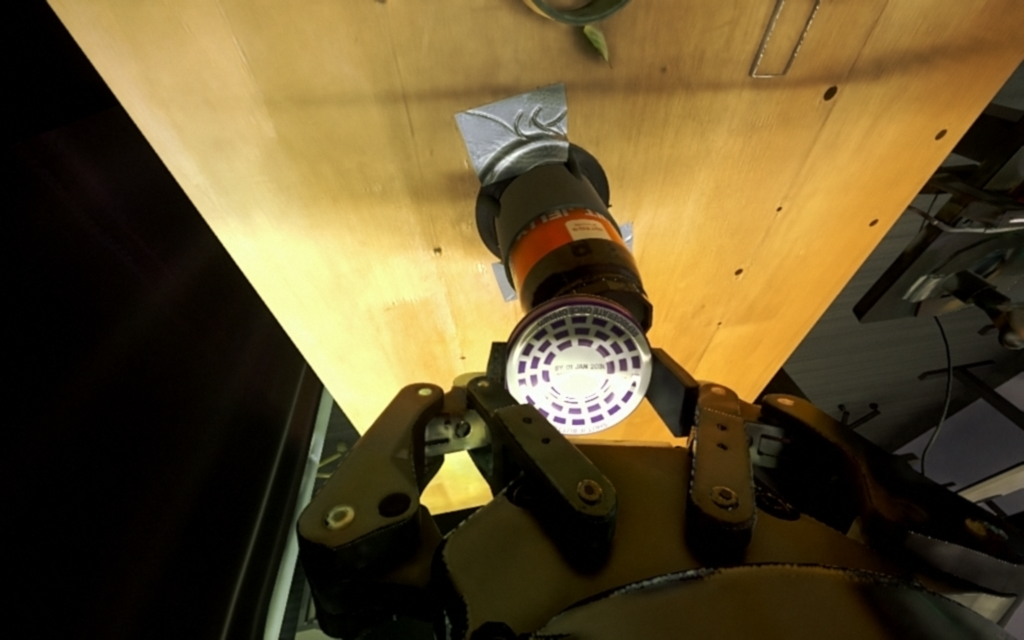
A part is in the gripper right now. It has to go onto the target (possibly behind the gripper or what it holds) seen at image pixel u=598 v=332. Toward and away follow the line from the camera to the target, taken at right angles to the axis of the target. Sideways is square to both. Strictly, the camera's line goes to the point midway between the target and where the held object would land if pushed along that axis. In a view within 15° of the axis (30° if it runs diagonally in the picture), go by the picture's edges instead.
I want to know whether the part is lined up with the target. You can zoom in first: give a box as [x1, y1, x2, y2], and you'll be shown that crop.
[400, 170, 700, 470]
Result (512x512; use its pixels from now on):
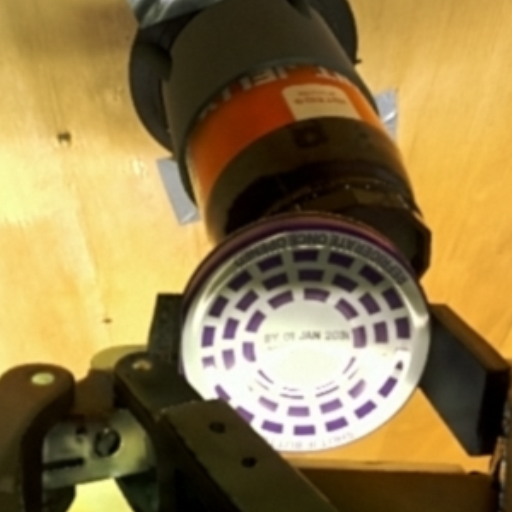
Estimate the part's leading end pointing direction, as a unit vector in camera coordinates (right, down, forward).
[0.00, -0.34, 0.94]
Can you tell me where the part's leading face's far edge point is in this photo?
(342, 426)
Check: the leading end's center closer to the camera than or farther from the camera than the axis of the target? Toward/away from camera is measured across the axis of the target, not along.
closer
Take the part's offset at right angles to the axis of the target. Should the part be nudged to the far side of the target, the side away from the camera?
Yes
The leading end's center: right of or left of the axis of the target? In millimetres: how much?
left, 16.3 mm
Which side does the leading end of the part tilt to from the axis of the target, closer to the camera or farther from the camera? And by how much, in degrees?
farther, 26.8 deg
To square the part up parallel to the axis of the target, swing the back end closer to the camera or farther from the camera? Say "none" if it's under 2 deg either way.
farther
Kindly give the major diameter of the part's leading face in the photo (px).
251 px
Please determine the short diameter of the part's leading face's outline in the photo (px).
222 px
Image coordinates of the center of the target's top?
(339, 277)
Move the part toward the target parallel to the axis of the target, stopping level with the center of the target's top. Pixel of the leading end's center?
(275, 268)
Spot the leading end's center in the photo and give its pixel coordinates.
(299, 331)
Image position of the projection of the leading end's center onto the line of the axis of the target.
(368, 339)
